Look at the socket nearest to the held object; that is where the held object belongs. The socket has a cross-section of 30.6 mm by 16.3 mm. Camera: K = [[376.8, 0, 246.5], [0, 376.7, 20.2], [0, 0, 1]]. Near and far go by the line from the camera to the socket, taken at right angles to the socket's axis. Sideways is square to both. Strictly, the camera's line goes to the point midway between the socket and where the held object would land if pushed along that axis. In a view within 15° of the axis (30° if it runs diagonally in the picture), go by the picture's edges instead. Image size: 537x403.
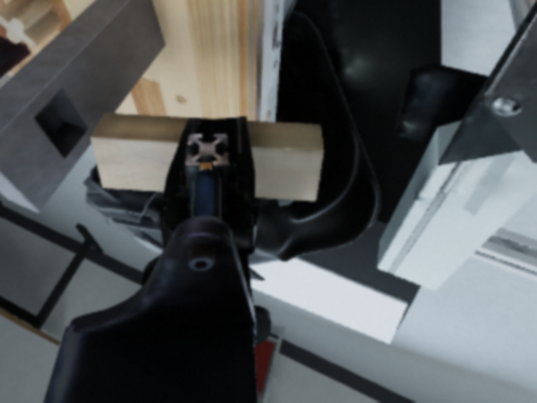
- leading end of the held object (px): (102, 150)
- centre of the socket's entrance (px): (63, 124)
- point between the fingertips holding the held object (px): (216, 153)
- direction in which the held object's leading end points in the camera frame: [-1.00, -0.05, 0.07]
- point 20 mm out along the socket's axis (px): (100, 136)
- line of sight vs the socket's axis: 50 degrees
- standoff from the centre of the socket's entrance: 21.3 mm
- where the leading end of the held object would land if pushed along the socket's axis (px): (63, 136)
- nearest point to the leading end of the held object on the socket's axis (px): (103, 137)
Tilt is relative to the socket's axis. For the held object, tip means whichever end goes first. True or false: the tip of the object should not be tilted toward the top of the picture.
False
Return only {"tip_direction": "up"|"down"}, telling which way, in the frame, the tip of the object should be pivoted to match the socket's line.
{"tip_direction": "up"}
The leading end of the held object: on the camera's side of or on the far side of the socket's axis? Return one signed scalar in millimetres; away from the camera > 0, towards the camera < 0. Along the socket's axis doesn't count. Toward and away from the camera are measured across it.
3.5
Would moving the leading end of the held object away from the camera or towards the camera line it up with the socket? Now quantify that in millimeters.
towards, 3.5 mm
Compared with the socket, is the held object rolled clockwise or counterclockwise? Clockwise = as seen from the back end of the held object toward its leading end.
clockwise
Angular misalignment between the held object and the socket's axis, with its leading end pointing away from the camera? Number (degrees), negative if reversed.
-11
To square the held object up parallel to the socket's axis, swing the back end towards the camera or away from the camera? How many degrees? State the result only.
towards, 11 degrees
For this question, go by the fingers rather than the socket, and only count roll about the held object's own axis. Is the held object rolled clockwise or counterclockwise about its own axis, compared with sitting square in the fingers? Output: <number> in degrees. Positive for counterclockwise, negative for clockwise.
-1
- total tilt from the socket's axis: 17 degrees
